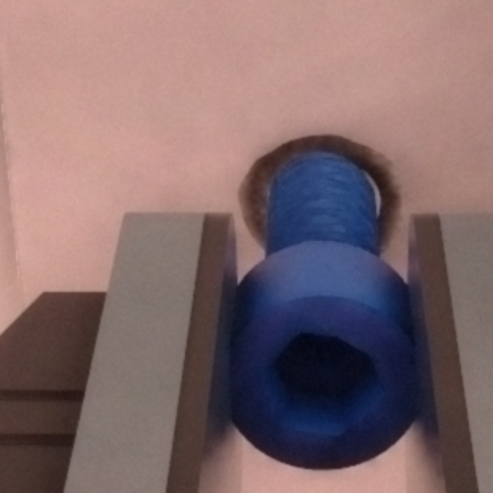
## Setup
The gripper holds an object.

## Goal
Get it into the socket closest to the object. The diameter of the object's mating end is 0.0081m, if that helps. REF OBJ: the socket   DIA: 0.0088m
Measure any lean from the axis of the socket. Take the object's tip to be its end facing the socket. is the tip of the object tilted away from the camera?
yes
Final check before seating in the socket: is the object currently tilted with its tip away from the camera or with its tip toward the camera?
It is tilted with its tip 10° away from the camera.
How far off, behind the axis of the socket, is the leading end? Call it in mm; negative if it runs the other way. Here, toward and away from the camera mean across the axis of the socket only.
-2.0
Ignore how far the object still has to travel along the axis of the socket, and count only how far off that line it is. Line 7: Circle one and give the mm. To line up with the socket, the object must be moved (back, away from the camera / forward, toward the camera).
Back, away from the camera, 2.0 mm
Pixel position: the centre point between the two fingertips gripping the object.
(321, 395)
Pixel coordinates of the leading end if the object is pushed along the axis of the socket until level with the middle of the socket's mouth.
(321, 183)
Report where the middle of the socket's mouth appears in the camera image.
(323, 204)
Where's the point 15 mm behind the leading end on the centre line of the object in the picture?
(322, 291)
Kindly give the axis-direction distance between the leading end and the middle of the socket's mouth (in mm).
2.6 mm
